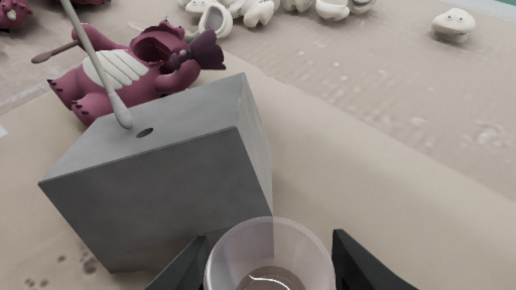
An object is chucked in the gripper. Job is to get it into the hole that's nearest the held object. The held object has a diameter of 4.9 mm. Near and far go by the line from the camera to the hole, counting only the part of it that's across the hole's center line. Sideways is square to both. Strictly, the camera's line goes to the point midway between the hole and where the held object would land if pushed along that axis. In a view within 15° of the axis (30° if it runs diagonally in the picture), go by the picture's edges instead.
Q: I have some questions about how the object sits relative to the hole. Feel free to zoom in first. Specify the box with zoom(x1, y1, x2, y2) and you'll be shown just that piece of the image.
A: zoom(50, 70, 160, 180)
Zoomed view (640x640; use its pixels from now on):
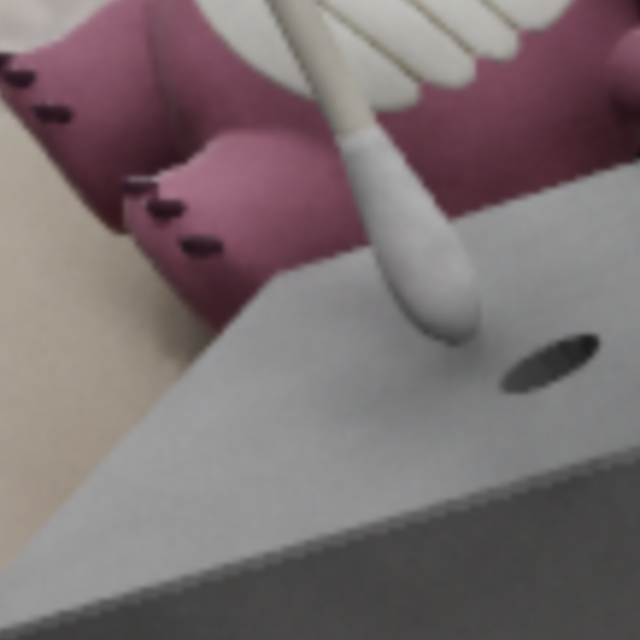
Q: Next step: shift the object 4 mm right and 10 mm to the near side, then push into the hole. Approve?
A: Not yet. Tilt the object's tail end 3° left and 6° to the near side, pivoting on its leading end. Then make that move, and slide it straight in.
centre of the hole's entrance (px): [550, 363]
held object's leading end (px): [464, 343]
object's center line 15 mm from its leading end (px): [348, 115]
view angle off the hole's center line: 70°
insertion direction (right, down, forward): [0.31, 0.82, 0.48]
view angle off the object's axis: 78°
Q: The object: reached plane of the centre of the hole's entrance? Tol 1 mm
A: yes
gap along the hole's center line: 0 mm
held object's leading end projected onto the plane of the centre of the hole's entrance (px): [466, 346]
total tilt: 7°
